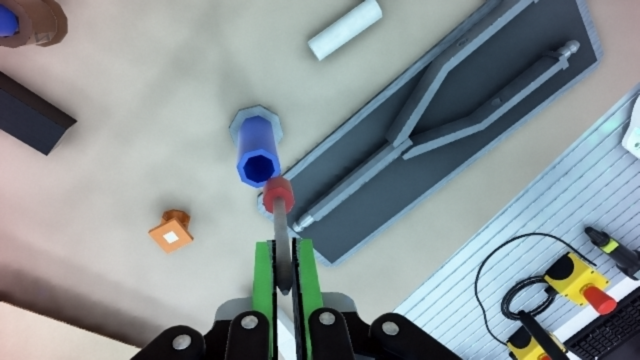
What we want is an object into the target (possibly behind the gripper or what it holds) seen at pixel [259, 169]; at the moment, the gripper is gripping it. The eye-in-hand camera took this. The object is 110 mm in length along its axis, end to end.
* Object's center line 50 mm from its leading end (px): [280, 222]
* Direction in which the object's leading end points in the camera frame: [-0.13, -0.33, 0.93]
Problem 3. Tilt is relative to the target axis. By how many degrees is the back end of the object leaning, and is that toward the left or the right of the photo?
2°, toward the left.
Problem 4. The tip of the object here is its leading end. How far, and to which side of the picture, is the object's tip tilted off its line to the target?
2° to the right
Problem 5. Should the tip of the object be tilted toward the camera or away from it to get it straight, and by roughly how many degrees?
Toward the camera, 8°
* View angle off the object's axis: 21°
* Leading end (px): [277, 189]
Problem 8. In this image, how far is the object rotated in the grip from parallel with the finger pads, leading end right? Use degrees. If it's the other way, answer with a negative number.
-1
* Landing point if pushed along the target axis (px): [274, 168]
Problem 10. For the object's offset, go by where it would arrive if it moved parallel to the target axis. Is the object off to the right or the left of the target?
It's off to the right.
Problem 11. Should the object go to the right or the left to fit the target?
It should go to the left.
